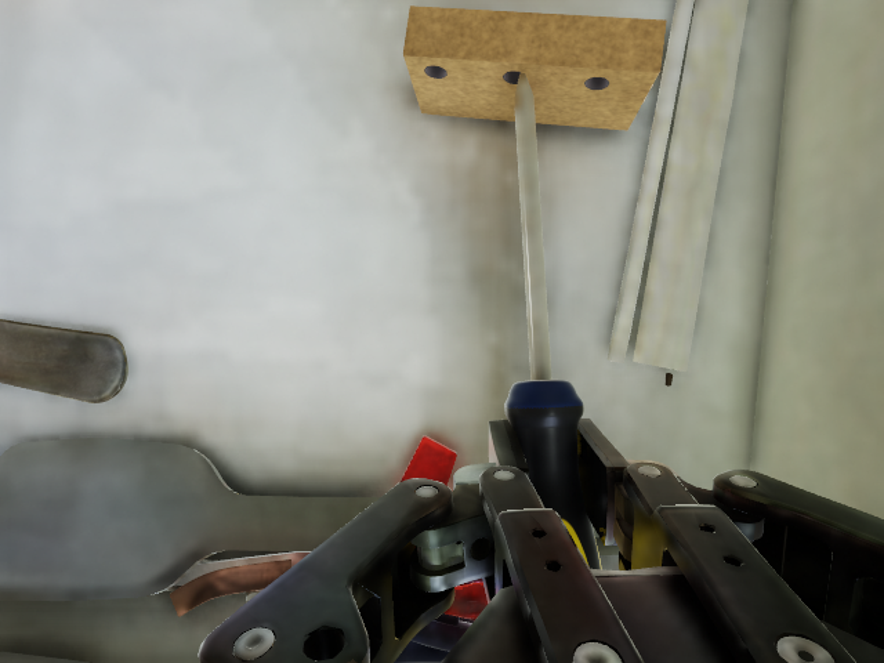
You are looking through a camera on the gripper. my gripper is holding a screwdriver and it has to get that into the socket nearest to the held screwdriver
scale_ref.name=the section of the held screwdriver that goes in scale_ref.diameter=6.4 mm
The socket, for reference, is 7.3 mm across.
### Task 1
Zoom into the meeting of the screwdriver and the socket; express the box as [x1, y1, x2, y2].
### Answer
[450, 0, 610, 160]
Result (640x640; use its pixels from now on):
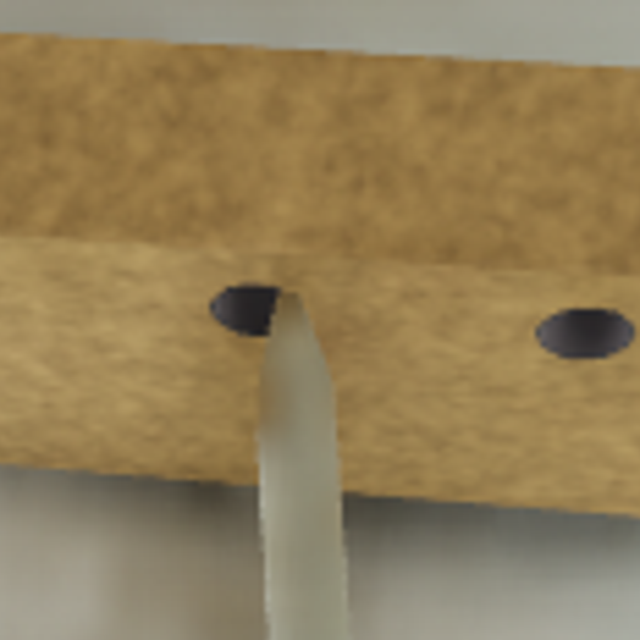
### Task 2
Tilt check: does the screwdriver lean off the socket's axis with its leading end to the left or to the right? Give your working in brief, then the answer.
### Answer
Leading end at [288, 299]
20 mm back along its center line: [303, 529]
If it were straight, that would be at [256, 535]
The difference has a component of 46.1 px to the right
At about 12.33 px/mm, that's 46.1 / 12.33 = 3.7 mm
Its rear end leans asin(3.7 / 20) = 11° that way, so its leading end points to the left
Answer: Left
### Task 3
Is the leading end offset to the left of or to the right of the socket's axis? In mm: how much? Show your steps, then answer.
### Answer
Leading end at [288, 299], socket at [257, 311]
Gap along the axis ≈ 1.6 mm
Pushed straight in, it lands at [290, 280]
Its miss has a component of 28.8 px to the right
Scale that way ≈ 12.02 px/mm
Offset = 28.8 / 12.02 = 2.4 mm
Answer: 2.4 mm right
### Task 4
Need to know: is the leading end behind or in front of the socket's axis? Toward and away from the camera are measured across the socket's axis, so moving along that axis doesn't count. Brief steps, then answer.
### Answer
Leading end at [288, 299], socket at [257, 311]
Gap along the axis ≈ 1.6 mm
Pushed straight in, it lands at [290, 280]
Its miss has a component of 33.4 px toward the viewer
Scale that way ≈ 6.75 px/mm
Offset = 33.4 / 6.75 = 4.9 mm
Answer: In front
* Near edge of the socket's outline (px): [260, 286]
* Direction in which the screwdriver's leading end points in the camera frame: [-0.05, -0.99, 0.11]
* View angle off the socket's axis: 60 degrees
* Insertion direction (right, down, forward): [0.14, -0.99, 0.05]
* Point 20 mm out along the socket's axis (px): [226, 540]
